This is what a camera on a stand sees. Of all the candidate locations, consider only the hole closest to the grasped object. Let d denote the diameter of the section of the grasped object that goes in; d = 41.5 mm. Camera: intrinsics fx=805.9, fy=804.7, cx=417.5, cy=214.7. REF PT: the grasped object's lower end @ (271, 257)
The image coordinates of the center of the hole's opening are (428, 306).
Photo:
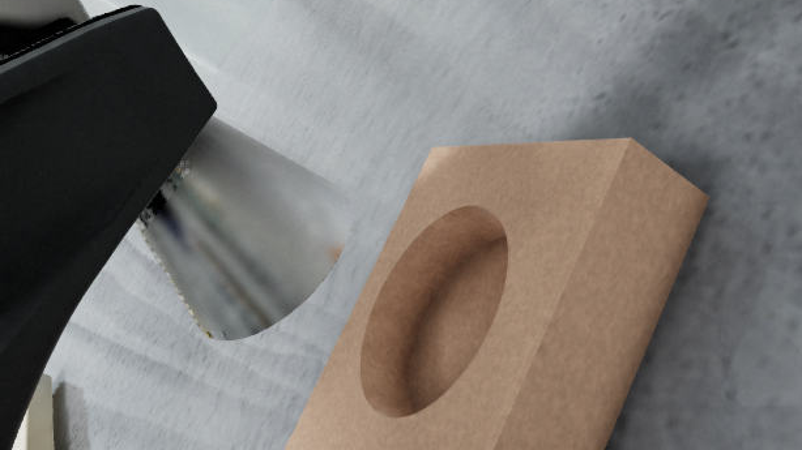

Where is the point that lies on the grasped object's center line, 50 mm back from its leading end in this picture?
(91, 87)

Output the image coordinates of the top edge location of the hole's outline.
(480, 205)

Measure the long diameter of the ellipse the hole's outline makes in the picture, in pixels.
232 px

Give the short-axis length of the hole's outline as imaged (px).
114 px

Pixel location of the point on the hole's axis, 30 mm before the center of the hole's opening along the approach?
(300, 239)

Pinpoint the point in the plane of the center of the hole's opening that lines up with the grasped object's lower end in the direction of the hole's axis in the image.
(366, 305)

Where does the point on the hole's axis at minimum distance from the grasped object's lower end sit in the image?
(323, 251)

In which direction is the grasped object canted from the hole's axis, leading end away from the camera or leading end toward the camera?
Away

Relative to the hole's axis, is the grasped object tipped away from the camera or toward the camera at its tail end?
Toward

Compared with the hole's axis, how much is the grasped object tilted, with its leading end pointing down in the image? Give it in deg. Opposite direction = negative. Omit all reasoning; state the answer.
14

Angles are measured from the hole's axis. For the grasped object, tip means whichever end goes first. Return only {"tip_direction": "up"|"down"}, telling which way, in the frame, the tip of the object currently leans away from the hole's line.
{"tip_direction": "down"}

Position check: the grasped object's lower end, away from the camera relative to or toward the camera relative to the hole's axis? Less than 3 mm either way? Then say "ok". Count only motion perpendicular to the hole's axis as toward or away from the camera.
Away

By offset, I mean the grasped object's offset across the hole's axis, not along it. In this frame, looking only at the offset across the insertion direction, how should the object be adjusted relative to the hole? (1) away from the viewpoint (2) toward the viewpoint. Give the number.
2

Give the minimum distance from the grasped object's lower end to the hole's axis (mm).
26 mm
